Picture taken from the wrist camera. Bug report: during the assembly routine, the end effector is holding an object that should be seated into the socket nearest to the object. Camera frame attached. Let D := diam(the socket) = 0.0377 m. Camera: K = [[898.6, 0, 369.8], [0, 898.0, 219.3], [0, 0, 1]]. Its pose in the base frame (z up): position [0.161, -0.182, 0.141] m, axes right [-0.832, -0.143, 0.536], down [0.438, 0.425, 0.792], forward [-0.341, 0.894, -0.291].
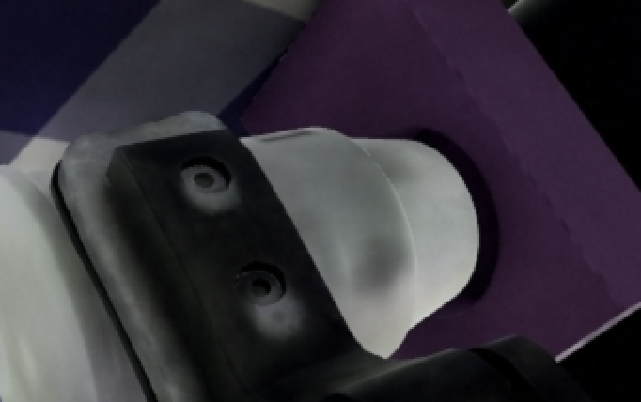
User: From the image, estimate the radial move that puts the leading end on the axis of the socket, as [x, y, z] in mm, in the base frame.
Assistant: [4.3, 8.5, -3.7]
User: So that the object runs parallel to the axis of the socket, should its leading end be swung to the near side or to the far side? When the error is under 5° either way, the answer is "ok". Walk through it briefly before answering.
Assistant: If it were straight, the object would be seen about 41° from end-on
It's seen about 50° from end-on
Its rear end leans 50 - 41 = 9° to the far side, so its leading end points to the near side
Answer: Far side
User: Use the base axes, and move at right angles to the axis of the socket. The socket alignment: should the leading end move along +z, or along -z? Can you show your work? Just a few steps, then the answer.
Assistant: Move toward the bottom of the picture ≈ 0.3 mm, along [0.18, 0.35, 0.92]
Move to the far side ≈ 10.2 mm, along [0.42, 0.82, -0.39]
z: 0.3 × 0.92 + 10.2 × -0.39 = -3.7 mm
Answer: -z
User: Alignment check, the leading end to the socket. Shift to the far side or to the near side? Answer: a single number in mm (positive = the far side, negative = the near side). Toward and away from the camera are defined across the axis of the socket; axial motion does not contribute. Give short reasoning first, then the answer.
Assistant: Leading end at [426, 219], socket at [417, 223]
Gap along the axis ≈ 8.6 mm
Pushed straight in, it lands at [456, 210]
Its miss has a component of 41.5 px to the near side
Scale that way ≈ 4.08 px/mm
Offset = 41.5 / 4.08 = 10.2 mm
Answer: 10.2
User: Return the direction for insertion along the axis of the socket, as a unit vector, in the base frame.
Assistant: [-0.89, 0.45, 0.00]
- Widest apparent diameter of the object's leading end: 160 px
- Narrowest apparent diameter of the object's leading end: 103 px
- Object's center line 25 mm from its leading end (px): [311, 254]
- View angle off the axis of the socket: 42°
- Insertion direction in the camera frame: [0.68, -0.20, 0.71]
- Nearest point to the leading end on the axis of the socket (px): [387, 233]
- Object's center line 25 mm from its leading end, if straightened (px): [324, 251]
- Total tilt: 8°
